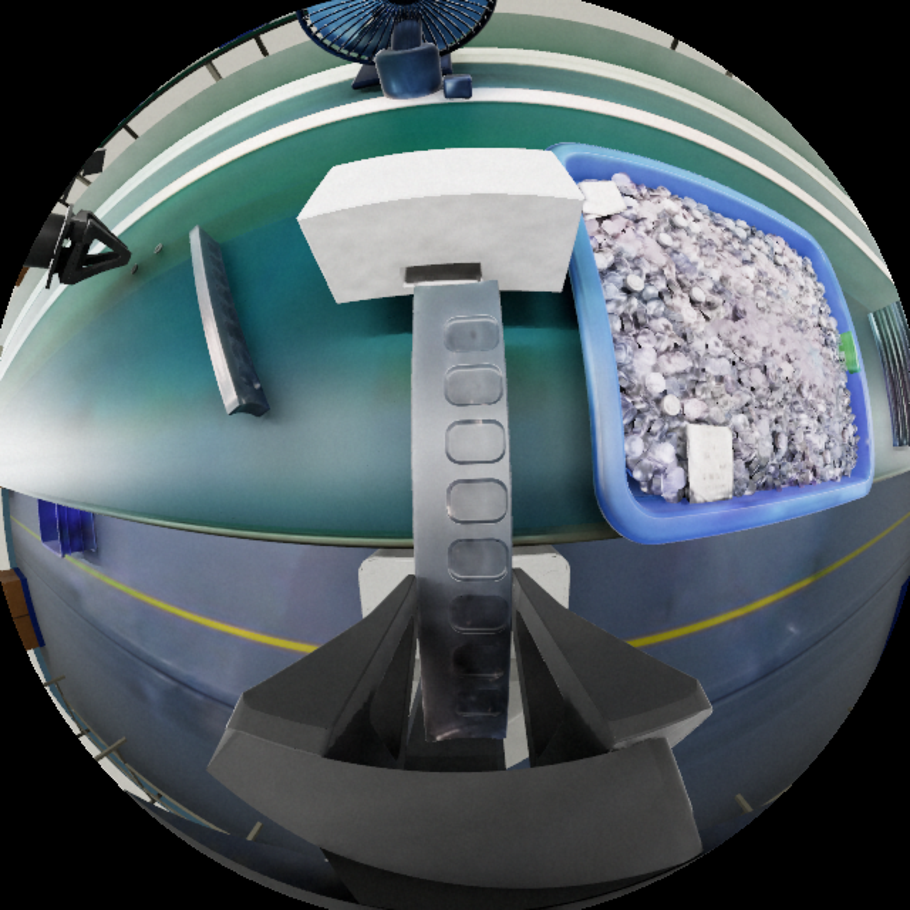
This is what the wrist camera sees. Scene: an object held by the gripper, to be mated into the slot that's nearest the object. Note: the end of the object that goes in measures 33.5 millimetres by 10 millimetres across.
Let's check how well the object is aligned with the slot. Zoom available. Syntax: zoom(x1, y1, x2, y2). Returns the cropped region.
zoom(200, 130, 660, 590)
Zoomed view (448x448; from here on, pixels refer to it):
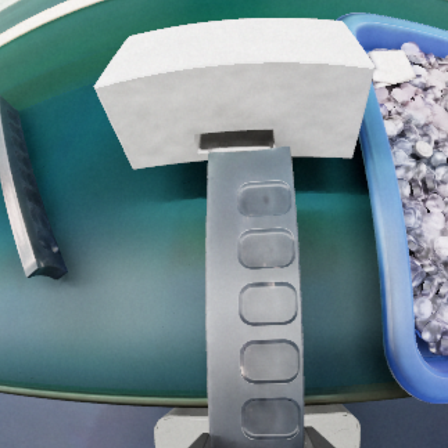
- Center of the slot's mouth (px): [234, 141]
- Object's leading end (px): [250, 154]
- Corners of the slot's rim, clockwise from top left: [192, 134], [275, 129], [275, 149], [197, 153]
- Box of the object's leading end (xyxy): [208, 145, 290, 164]
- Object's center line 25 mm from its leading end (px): [251, 206]
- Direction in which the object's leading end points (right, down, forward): [-0.02, -0.99, 0.10]
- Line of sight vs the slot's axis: 40°
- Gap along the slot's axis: 12 mm
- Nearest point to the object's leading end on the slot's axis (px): [234, 158]
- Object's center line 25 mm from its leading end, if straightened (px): [250, 198]
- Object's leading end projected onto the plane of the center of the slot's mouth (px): [249, 137]
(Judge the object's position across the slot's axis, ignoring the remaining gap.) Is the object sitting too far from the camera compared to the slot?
No
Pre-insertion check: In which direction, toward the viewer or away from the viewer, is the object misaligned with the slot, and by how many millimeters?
Toward the viewer, 2 mm
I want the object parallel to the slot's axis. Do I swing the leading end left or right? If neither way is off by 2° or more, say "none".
none
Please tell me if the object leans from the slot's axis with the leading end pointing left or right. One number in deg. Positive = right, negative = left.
-1
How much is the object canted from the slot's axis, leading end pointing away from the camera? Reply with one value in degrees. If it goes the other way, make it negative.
-13
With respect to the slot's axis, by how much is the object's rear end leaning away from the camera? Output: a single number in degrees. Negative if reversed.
13
